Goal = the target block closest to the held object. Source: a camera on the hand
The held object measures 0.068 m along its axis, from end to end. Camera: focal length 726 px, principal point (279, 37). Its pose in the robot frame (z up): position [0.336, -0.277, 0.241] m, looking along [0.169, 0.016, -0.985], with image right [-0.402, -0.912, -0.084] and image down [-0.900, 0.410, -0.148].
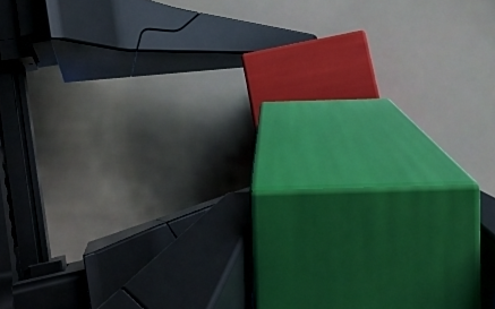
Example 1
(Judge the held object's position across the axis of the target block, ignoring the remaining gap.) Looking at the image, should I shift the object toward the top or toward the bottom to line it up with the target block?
Shift it toward the top of the image.
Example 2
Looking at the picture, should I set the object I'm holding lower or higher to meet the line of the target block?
higher
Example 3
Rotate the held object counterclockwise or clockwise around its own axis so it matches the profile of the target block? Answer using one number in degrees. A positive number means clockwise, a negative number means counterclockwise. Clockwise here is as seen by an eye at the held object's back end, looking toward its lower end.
-10
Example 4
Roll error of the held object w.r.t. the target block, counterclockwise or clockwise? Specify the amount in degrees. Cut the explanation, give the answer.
clockwise, 10°
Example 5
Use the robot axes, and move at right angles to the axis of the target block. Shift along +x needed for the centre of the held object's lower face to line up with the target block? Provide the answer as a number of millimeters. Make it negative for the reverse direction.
14
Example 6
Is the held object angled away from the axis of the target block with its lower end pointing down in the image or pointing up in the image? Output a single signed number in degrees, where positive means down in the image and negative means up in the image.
-12
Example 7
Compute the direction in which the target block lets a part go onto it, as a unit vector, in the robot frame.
[0.00, 0.00, -1.00]
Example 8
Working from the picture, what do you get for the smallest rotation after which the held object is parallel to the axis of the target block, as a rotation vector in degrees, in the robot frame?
[0, 13, 0]
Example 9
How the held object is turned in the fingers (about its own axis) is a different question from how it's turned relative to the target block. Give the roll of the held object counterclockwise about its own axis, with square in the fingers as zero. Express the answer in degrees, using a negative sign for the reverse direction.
-1
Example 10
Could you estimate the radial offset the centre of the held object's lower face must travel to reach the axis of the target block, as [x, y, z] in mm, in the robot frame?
[14.4, -2.8, 0.0]
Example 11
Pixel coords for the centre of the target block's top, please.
(314, 104)
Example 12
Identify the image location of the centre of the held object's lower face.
(326, 165)
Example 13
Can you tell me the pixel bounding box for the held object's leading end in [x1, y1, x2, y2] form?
[259, 97, 392, 231]
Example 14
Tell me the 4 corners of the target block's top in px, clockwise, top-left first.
(239, 53), (365, 27), (393, 156), (263, 181)
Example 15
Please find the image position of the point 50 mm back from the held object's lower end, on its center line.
(351, 248)
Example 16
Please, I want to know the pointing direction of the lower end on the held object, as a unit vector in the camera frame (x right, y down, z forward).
[-0.01, -0.07, 1.00]
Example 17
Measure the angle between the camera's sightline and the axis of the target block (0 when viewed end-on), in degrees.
4°
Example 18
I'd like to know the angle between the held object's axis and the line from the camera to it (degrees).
14°
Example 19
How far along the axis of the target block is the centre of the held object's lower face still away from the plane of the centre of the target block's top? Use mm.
Unclear when looking along the axis: probably 18 to 37 mm. A look from the side would settle it.
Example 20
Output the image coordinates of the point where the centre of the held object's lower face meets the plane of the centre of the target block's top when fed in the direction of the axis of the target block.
(328, 162)
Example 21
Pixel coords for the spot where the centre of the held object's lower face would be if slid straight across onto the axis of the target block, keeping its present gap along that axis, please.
(311, 98)
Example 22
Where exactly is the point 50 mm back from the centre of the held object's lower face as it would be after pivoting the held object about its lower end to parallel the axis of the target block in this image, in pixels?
(319, 173)
